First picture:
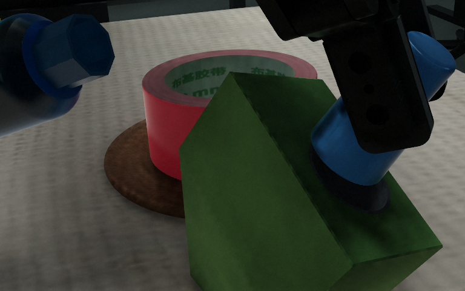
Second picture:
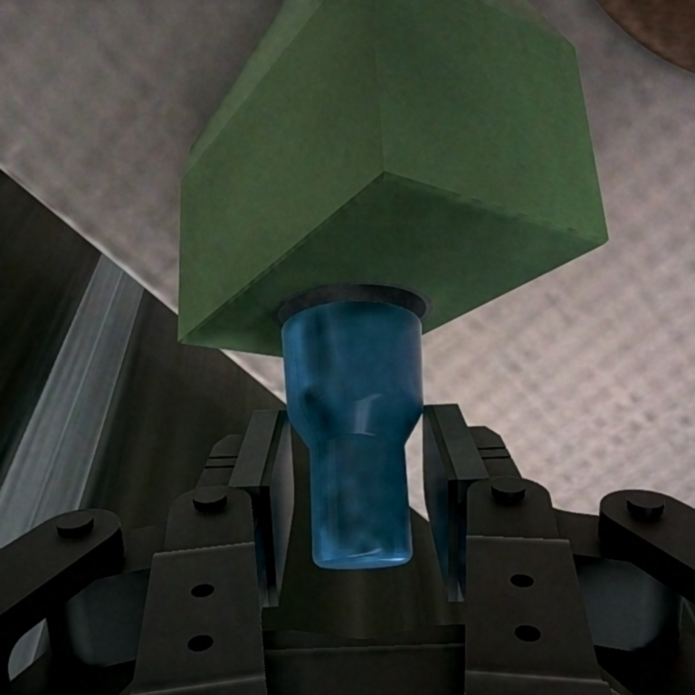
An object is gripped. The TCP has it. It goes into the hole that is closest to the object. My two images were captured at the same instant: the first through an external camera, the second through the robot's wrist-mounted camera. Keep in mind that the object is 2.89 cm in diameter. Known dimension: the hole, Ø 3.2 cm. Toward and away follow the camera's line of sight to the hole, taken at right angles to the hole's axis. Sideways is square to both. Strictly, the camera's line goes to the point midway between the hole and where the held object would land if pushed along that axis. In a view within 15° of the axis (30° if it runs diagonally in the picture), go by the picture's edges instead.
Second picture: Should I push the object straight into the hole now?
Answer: No. Tilt the object's back end 2 degrees away from the camera, pivoting on its leading end. Move the object 5.7 mm away from the camera. Then guide it straight in.
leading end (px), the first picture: [346, 153]
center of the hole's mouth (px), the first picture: [350, 173]
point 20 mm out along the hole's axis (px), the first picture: [385, 135]
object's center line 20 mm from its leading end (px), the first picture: [380, 112]
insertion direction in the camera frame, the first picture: [-0.48, 0.66, 0.58]
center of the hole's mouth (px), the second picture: [352, 313]
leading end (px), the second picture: [351, 329]
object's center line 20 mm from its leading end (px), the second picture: [356, 422]
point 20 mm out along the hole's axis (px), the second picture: [357, 403]
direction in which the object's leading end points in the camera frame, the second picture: [-0.04, -0.93, 0.36]
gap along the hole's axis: 5.6 mm
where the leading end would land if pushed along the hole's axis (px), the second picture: [350, 304]
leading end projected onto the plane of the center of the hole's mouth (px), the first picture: [337, 164]

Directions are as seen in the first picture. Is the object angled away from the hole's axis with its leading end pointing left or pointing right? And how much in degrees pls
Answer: right, 2 degrees

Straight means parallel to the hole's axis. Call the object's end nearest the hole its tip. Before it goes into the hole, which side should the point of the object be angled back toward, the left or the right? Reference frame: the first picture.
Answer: It should be angled back toward the left.
